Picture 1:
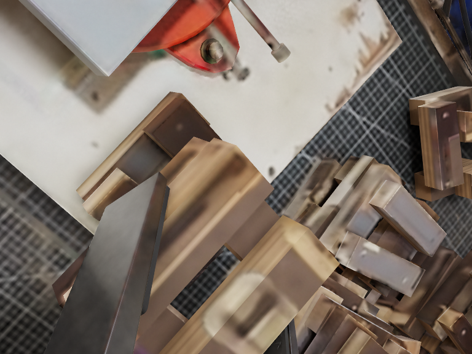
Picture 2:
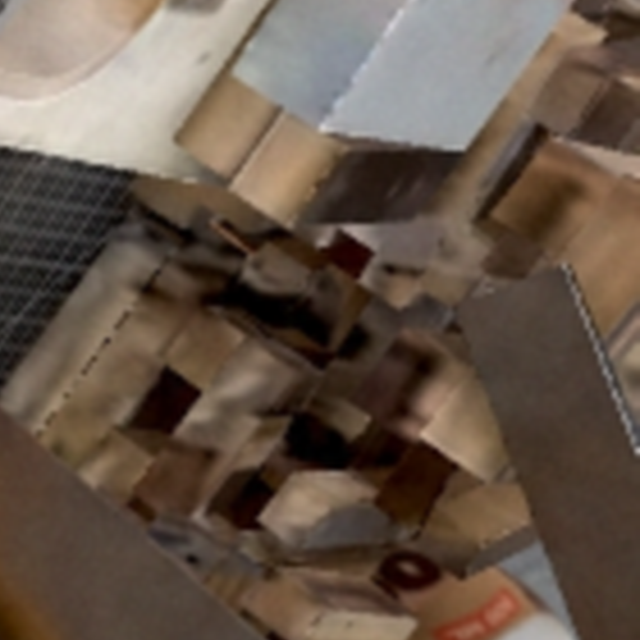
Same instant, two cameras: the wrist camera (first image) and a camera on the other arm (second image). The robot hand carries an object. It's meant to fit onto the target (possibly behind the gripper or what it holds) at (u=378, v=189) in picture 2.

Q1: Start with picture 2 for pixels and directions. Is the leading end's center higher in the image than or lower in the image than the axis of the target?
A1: lower
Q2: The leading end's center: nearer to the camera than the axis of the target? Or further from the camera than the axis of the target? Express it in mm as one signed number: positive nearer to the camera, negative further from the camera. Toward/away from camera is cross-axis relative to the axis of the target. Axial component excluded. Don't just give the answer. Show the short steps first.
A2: Picture 2: leading end at (500, 279), target at (378, 189)
Picture 1: leading end at (181, 260), target at (160, 233)
Let g be the gap along the axis, d the offset away from picture 2's camera, and s the offset downward in picture 2
s ≈ 1.9 mm
In picture 2 it looks 31.9 mm out along the axis: 0.93 g + 0.37 d = 31.9
In picture 1 it looks 12.4 mm out along the axis: 0.41 g + 0.9 d - 0.13 s = 12.4
Solving: g = 35.1 mm, d = -1.9 mm
=> 1.9
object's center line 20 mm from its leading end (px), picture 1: (201, 279)
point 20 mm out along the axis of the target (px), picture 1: (175, 247)
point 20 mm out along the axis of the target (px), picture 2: (451, 237)
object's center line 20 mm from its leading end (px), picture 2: (579, 330)
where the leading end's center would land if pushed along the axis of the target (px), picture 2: (370, 194)
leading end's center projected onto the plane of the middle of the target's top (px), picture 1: (154, 233)
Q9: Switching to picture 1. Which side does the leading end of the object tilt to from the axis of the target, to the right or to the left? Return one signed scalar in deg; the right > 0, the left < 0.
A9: -1
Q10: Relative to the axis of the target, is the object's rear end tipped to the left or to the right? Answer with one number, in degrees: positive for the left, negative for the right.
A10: -1
